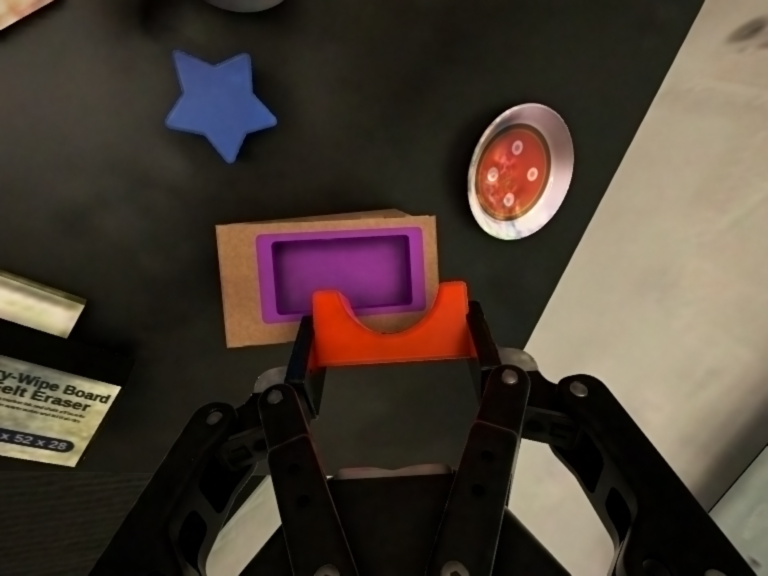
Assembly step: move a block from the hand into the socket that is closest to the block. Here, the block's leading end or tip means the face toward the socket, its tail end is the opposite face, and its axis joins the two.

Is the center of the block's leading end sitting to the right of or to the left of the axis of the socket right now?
Right

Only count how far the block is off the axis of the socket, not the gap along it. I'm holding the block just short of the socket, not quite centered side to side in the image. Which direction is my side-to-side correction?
Leftward.

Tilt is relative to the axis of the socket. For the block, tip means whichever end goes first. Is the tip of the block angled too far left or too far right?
Too far right

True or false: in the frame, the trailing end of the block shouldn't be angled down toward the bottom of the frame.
False

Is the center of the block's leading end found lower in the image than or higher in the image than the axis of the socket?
Lower
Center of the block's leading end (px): (393, 327)
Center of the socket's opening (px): (344, 274)
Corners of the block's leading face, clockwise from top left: (327, 300), (457, 291), (462, 355), (329, 363)
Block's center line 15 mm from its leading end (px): (392, 325)
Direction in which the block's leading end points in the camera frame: [0.06, 0.15, 0.99]
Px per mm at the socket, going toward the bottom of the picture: 2.1

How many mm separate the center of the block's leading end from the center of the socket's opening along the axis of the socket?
Hard to tell from nearly end-on: roughly 0 to 19 mm. A look from the side would help.
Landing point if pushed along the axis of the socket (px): (388, 322)
